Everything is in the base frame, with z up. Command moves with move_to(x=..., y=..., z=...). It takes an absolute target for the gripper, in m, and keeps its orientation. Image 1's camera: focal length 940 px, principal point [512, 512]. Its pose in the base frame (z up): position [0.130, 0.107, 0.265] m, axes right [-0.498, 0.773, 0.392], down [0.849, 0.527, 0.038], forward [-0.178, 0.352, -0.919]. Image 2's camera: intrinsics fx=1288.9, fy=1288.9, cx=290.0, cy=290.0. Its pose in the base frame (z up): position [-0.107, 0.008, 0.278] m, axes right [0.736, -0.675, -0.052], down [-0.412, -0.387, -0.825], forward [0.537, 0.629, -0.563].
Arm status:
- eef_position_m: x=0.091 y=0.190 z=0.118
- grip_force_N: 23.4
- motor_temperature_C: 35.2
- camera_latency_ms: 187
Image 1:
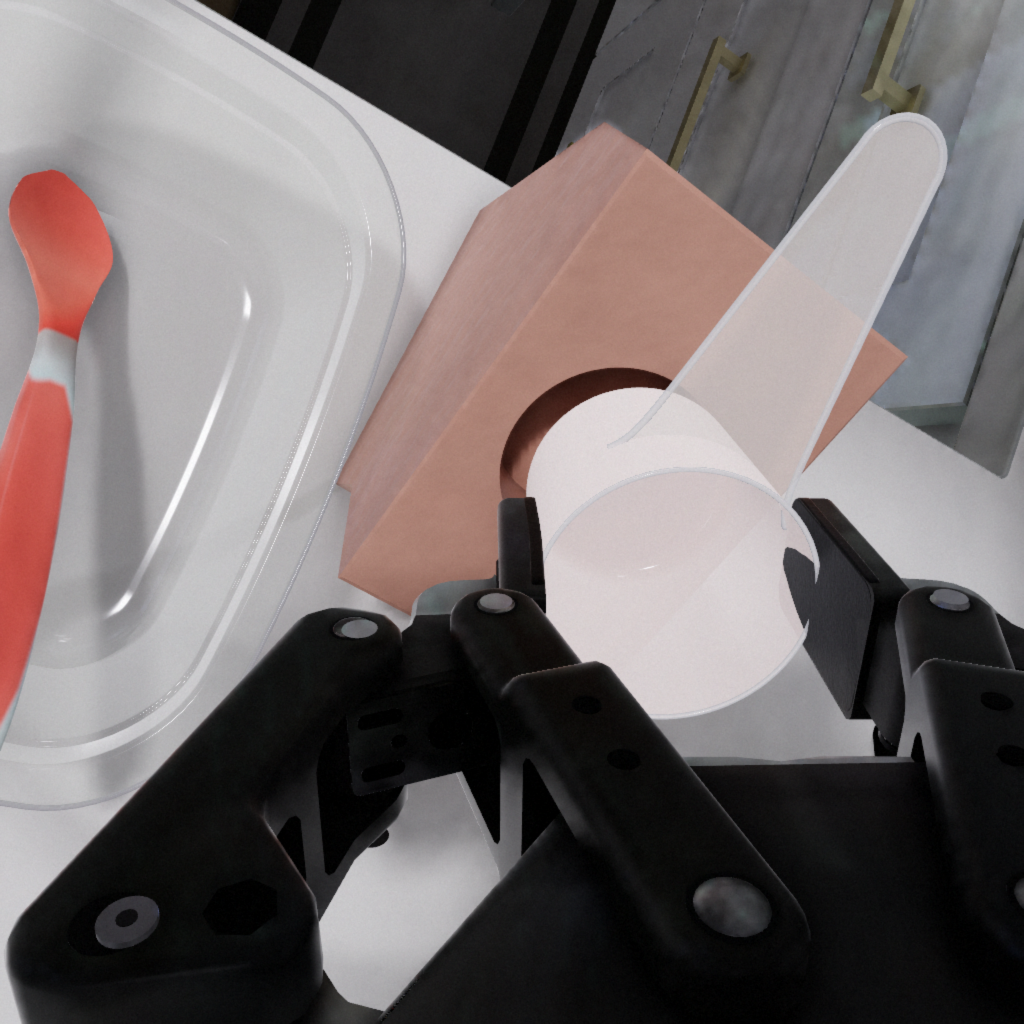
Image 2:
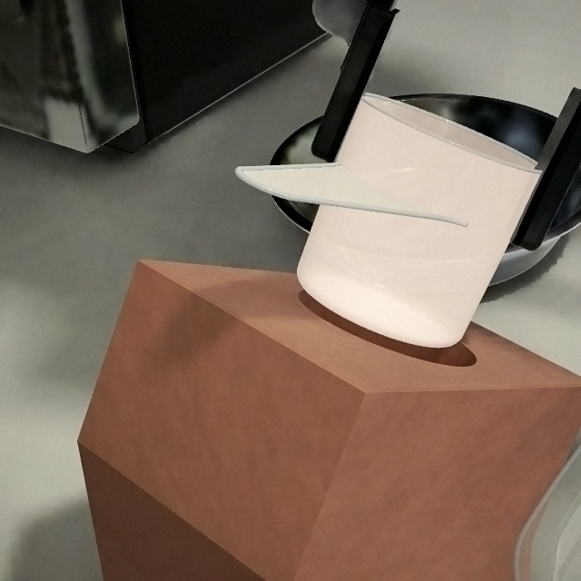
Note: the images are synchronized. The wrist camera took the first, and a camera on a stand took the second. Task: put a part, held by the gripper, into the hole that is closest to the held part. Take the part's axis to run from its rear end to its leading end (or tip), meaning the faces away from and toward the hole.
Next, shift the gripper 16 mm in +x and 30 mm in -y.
move_to(x=0.107, y=0.160, z=0.118)

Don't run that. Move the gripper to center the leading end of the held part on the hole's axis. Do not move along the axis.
move_to(x=0.092, y=0.186, z=0.117)
